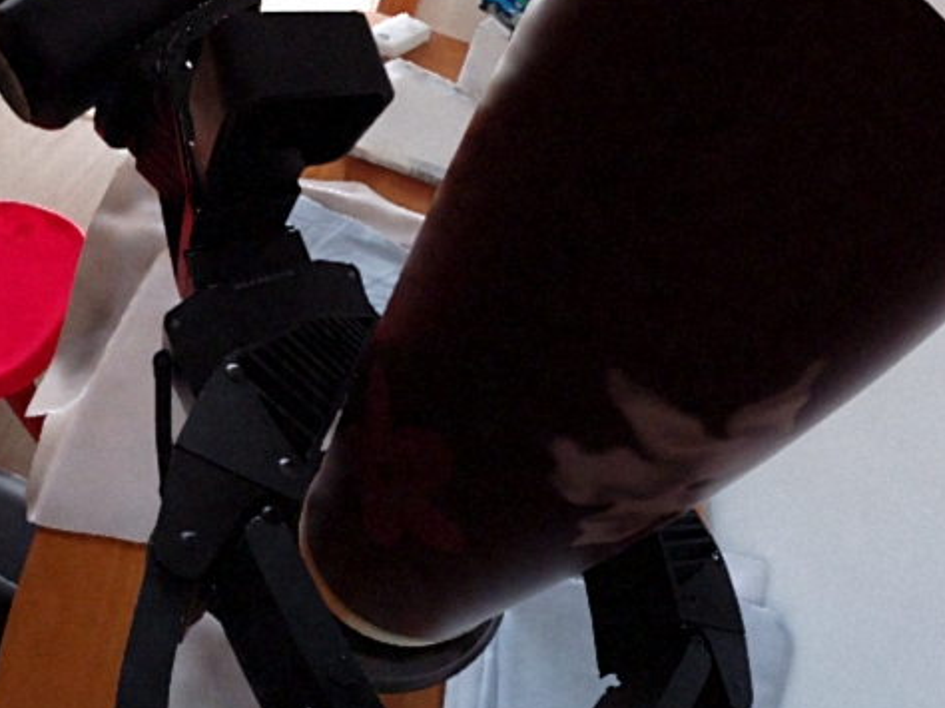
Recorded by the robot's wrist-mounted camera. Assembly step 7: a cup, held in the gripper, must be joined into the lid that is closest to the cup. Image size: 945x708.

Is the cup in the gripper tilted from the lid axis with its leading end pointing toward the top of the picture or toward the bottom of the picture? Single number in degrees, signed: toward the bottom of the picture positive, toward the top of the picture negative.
9.4
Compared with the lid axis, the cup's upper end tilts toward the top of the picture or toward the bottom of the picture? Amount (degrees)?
up, 9.4 degrees
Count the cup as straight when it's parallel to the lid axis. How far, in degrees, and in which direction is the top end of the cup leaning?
7.7° to the right
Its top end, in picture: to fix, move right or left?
left
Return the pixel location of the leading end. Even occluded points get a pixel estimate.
(399, 547)
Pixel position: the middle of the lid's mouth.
(392, 557)
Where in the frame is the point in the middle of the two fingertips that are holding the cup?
(484, 384)
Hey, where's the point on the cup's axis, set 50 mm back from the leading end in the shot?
(473, 468)
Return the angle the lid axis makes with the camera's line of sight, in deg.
18.5 degrees
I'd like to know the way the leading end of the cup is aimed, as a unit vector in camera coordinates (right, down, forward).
[-0.47, 0.66, 0.59]
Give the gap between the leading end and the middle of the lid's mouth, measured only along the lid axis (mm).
12.7 mm
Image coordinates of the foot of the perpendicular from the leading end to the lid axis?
(400, 548)
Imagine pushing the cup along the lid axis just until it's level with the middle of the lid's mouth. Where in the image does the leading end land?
(391, 557)
